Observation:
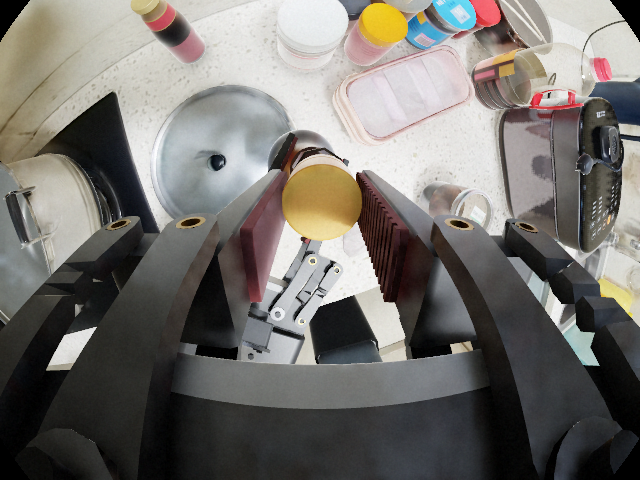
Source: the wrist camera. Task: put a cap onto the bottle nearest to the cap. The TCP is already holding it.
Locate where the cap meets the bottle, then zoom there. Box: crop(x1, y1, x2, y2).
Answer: crop(270, 140, 380, 250)
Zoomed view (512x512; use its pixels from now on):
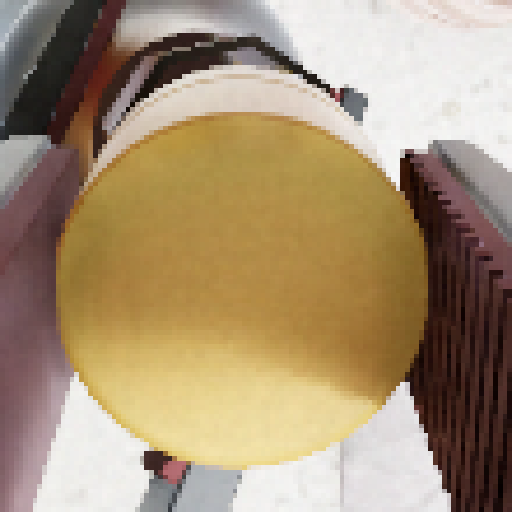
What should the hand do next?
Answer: Tilt the cap's tail end 8 degrees right and 8 degrees up in the image, pivoting on its leading end. Move the cap 6 mm up in the image. Then slide it straight on.
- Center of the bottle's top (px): (232, 153)
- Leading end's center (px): (238, 210)
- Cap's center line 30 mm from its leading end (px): (241, 295)
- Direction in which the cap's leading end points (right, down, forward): [0.00, -0.45, 0.89]
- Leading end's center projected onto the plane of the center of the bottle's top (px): (232, 205)
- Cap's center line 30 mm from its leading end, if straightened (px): (287, 248)
